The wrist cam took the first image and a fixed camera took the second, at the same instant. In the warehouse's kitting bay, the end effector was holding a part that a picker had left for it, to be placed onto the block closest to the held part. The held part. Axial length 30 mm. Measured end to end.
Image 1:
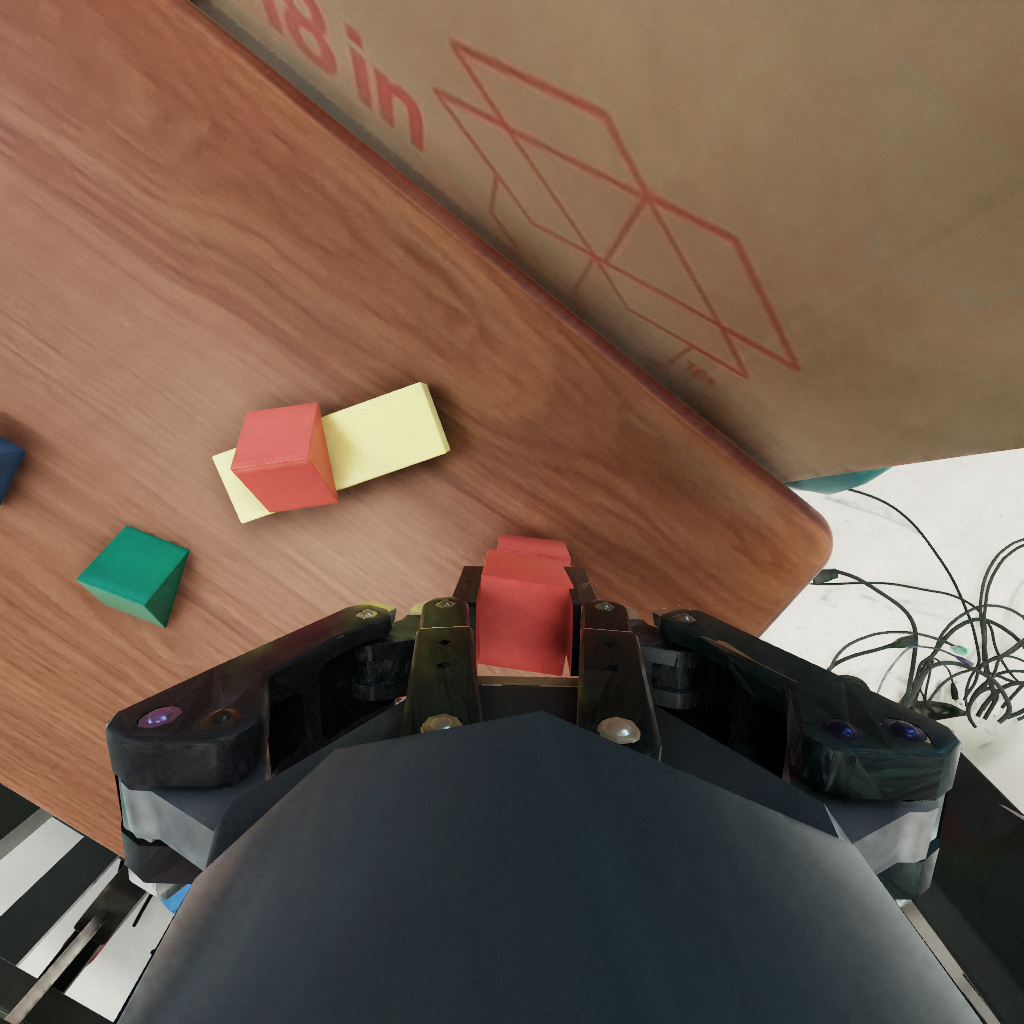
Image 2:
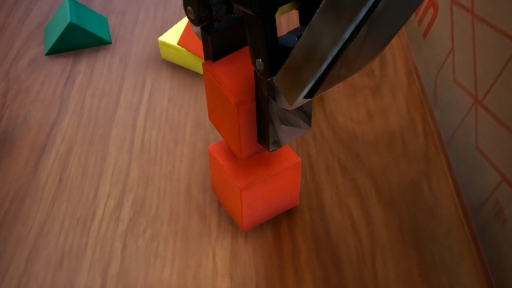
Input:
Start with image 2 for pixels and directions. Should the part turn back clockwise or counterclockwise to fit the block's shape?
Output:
counterclockwise

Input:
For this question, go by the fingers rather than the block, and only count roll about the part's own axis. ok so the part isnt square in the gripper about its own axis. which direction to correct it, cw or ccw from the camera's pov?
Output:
ccw

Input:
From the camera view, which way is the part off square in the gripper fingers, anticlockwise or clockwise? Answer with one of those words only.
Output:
clockwise

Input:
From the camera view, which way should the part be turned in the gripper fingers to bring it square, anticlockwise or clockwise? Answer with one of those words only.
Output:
anticlockwise

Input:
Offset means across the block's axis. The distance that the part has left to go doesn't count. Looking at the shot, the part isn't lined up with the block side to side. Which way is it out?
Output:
Right

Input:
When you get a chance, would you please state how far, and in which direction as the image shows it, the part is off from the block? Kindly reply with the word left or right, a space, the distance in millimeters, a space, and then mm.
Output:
right 1 mm

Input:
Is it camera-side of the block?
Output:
No.

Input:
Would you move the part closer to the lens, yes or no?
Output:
Yes

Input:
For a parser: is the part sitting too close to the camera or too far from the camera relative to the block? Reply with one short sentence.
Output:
It is too far from the camera.
